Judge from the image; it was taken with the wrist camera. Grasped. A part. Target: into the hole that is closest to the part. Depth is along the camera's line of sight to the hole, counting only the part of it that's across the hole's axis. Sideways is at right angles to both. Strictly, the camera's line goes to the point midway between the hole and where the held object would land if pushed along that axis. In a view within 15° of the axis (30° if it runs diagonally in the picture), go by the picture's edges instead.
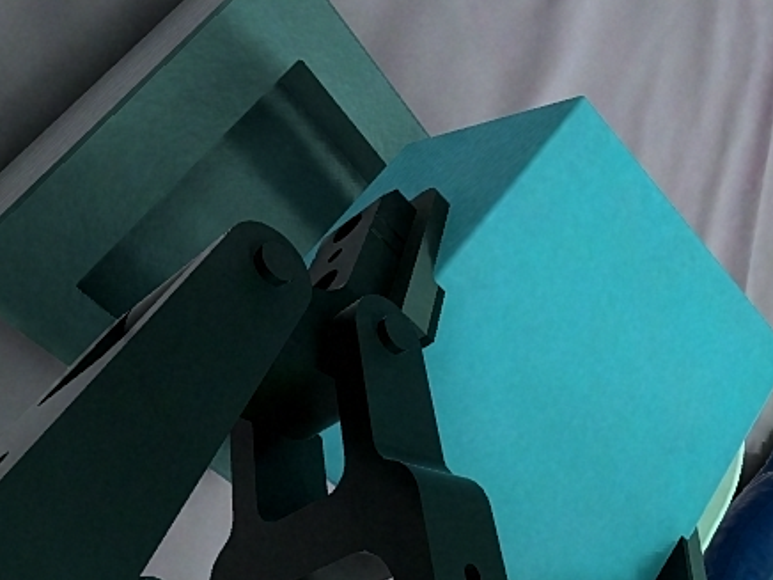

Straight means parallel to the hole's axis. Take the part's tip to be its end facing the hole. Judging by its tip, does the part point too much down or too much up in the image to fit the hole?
down
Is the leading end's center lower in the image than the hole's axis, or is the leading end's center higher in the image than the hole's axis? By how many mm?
6.9 mm lower
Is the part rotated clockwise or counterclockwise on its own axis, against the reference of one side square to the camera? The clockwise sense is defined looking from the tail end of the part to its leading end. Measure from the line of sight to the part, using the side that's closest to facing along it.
Clockwise
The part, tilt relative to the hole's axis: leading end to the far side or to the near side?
Far side
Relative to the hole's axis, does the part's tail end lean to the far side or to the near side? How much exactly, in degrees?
13 deg to the near side
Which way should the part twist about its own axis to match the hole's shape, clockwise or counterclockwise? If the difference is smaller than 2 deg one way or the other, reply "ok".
ok
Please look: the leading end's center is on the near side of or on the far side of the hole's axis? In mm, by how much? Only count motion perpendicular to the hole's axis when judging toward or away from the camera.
25.0 mm to the far side
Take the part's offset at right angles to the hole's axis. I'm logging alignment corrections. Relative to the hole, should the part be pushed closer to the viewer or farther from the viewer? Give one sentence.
It should be pushed closer to the viewer.
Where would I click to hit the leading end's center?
(412, 348)
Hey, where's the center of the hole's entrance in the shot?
(293, 265)
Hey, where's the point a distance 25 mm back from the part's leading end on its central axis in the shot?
(462, 362)
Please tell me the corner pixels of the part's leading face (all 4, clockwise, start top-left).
(405, 139), (580, 327), (418, 555), (198, 374)
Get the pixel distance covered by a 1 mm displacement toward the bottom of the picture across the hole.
4.1
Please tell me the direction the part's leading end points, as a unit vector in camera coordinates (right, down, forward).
[-0.45, 0.00, 0.89]
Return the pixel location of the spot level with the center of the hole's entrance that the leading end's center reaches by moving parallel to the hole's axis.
(358, 323)
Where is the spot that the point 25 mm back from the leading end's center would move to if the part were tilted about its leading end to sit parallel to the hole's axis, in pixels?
(478, 379)
